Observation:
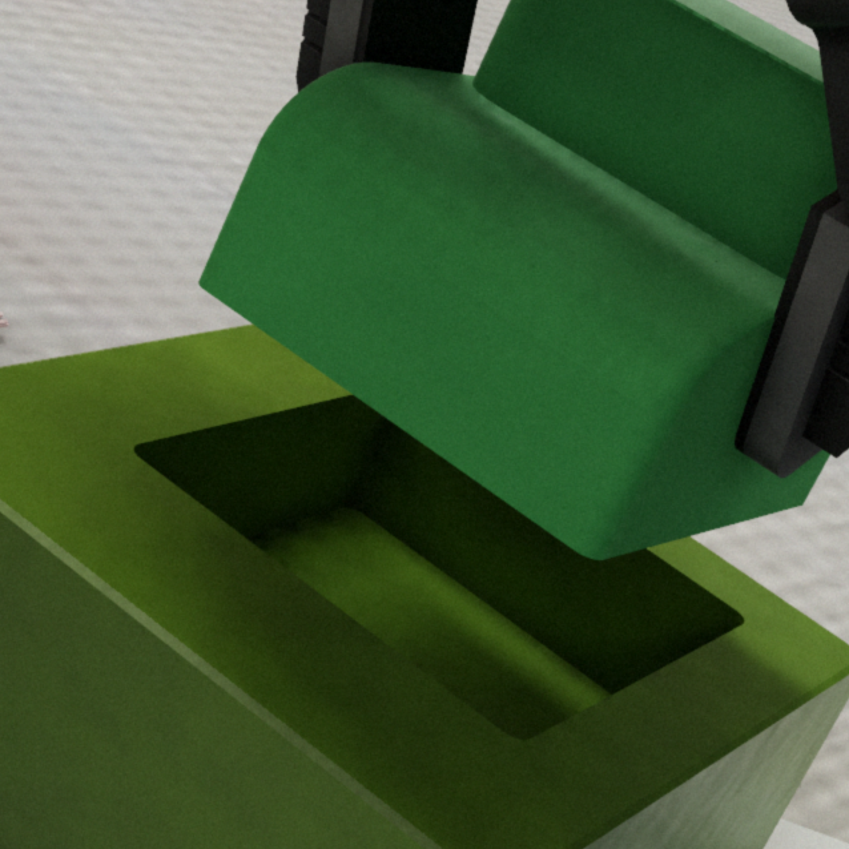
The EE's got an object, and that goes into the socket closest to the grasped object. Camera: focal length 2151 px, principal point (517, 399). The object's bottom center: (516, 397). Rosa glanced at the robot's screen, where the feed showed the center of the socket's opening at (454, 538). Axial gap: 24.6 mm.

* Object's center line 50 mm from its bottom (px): (687, 49)
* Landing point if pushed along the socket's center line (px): (443, 552)

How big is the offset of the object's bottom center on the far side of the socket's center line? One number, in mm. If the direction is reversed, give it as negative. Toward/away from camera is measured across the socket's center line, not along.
-6

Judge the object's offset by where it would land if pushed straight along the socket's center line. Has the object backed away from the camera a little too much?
No

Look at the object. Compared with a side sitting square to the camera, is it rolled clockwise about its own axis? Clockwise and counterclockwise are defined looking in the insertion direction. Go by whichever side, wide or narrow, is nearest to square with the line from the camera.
Yes

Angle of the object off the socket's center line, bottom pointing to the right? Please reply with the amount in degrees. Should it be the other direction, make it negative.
-1

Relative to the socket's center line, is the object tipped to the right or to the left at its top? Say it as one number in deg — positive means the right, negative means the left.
1

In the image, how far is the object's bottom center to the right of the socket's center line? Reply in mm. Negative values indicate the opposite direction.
-1

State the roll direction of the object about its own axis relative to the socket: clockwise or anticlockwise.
Clockwise

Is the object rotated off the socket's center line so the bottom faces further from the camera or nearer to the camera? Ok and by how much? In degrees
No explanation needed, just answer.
Nearer, 4°

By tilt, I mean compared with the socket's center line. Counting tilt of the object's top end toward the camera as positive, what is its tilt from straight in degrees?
-4°
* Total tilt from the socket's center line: 4°
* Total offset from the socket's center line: 6 mm
